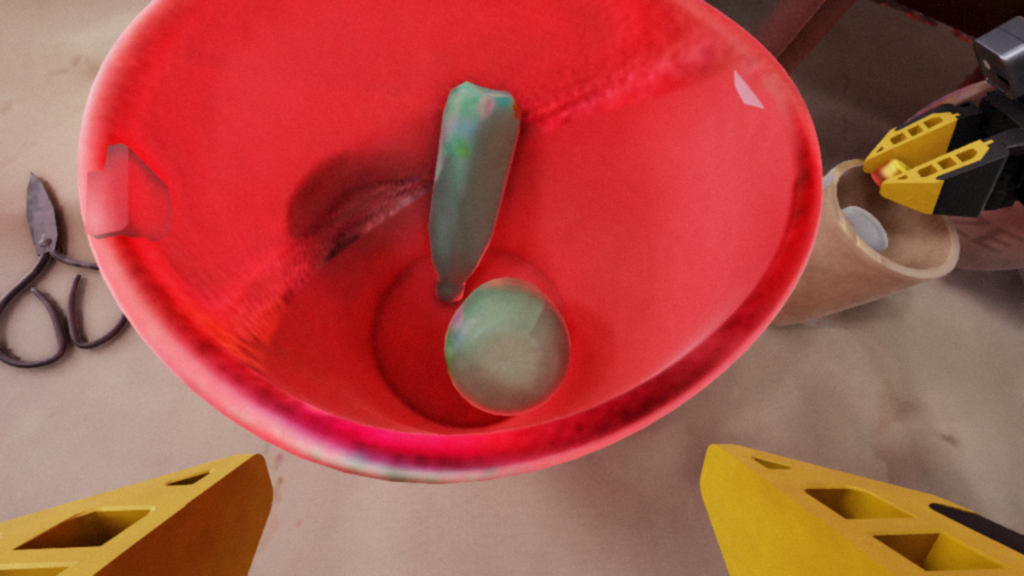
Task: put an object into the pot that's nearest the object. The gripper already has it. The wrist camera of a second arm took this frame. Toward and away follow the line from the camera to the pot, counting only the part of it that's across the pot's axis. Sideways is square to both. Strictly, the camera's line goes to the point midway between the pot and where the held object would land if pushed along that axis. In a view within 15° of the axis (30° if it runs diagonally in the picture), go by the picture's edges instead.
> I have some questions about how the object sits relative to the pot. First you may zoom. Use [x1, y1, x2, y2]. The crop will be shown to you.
[724, 50, 1024, 350]
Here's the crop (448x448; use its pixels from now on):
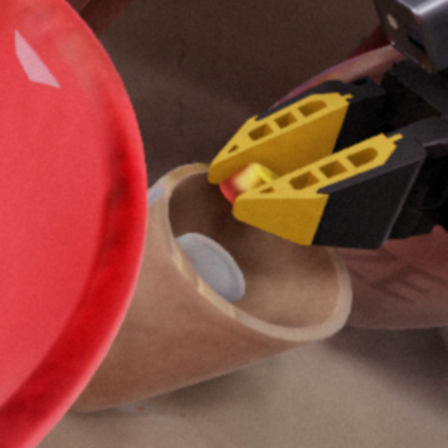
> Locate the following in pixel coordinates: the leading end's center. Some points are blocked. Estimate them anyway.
x=240, y=199
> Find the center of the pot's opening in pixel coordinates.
x=254, y=245
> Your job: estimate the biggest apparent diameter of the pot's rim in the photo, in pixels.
202 px
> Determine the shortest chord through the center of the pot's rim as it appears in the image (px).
113 px
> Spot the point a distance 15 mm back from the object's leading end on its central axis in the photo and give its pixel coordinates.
x=267, y=181
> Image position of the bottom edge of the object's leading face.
x=260, y=218
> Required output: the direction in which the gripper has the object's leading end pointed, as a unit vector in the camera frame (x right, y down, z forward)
[-0.33, 0.50, 0.80]
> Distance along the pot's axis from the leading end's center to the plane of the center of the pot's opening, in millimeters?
6.0 mm
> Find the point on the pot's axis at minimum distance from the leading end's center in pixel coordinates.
x=264, y=239
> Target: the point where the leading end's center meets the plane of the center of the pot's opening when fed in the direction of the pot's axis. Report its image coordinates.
x=230, y=205
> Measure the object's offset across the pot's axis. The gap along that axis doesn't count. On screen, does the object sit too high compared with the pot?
Yes
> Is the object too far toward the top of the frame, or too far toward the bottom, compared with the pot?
Too far toward the top
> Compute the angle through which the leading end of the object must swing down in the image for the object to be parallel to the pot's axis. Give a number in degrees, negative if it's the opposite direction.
-2
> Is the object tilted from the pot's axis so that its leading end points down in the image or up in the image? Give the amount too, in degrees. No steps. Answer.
Down, 2°
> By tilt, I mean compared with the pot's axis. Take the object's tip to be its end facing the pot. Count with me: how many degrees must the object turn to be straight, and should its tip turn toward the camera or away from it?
13 degrees, away from the camera.
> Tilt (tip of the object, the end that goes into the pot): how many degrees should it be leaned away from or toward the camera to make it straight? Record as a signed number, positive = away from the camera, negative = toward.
13°
